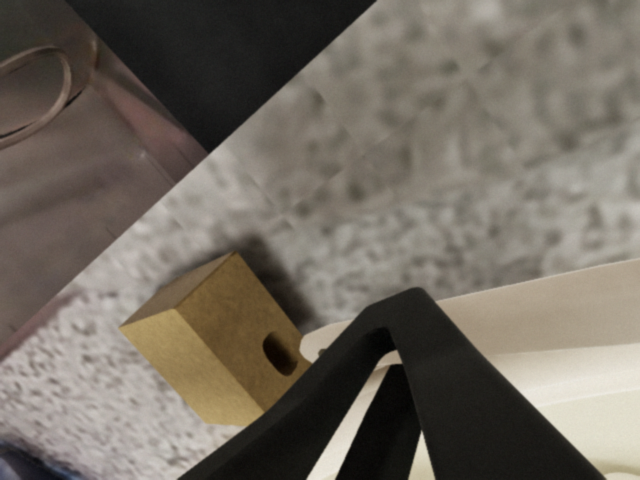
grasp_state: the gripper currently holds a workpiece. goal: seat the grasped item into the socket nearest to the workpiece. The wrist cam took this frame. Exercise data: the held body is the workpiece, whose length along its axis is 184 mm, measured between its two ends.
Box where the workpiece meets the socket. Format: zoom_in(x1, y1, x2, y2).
zoom_in(190, 300, 320, 430)
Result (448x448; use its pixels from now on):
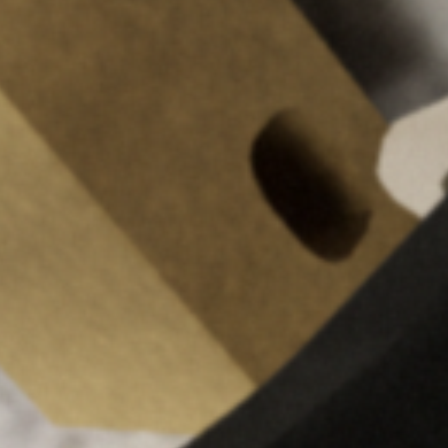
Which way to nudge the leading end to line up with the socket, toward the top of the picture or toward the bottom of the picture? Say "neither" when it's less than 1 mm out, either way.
neither
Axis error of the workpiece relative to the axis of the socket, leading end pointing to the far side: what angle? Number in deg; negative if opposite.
-1.4
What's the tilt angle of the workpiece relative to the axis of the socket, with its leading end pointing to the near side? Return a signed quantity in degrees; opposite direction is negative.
1.4
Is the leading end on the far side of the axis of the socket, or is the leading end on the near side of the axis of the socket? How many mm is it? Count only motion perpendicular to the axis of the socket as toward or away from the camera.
4.9 mm to the near side
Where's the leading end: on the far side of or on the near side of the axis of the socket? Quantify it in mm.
4.9 mm to the near side
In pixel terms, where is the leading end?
(396, 176)
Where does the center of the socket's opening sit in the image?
(312, 184)
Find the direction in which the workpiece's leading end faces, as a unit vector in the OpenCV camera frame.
[-0.70, 0.28, 0.66]
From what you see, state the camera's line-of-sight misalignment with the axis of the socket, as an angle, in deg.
38.2
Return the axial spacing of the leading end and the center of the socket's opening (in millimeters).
16.8
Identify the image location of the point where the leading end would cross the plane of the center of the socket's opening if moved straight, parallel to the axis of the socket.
(269, 193)
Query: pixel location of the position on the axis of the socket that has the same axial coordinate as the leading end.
(440, 167)
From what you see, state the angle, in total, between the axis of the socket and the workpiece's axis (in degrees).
1.6
